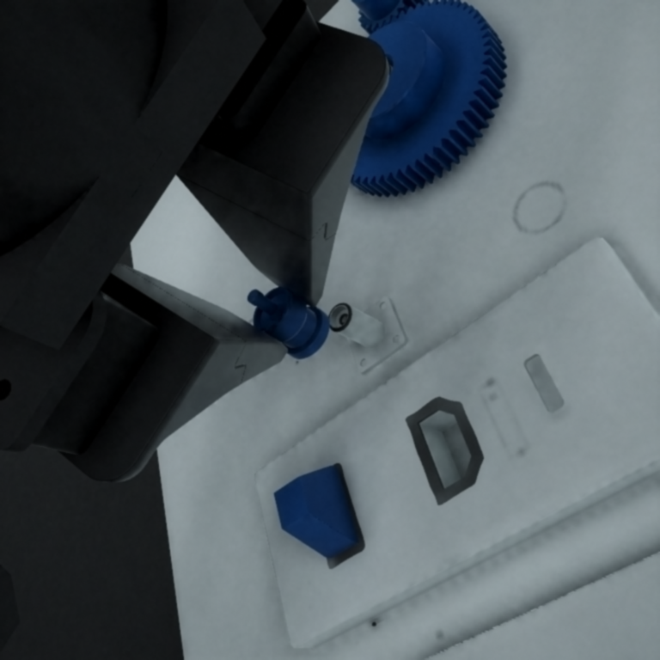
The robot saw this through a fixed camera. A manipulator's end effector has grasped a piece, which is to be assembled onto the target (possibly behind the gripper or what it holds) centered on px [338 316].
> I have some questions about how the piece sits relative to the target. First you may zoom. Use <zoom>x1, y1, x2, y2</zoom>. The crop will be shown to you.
<zoom>210, 280, 360, 430</zoom>
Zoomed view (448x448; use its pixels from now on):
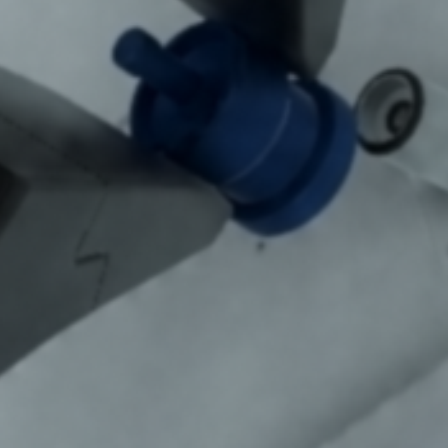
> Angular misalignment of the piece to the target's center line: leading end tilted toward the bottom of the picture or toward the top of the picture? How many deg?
down, 8°
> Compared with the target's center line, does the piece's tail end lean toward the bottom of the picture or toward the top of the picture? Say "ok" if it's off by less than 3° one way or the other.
up
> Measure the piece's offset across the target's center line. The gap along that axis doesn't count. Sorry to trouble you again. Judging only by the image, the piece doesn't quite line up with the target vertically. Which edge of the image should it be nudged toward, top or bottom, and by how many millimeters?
Top, 8.0 mm
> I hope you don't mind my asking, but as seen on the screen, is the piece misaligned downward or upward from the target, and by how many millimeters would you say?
Downward, 8.0 mm
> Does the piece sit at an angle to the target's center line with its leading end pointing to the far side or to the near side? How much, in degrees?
near side, 4°
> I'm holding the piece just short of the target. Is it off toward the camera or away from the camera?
It's off away from the camera.
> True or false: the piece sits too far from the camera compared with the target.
True
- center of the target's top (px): [384, 109]
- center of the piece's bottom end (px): [297, 165]
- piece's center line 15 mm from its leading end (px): [185, 86]
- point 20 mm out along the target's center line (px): [234, 33]
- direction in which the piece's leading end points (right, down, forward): [0.62, 0.46, 0.64]
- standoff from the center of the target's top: 5.6 mm
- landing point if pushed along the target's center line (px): [338, 184]
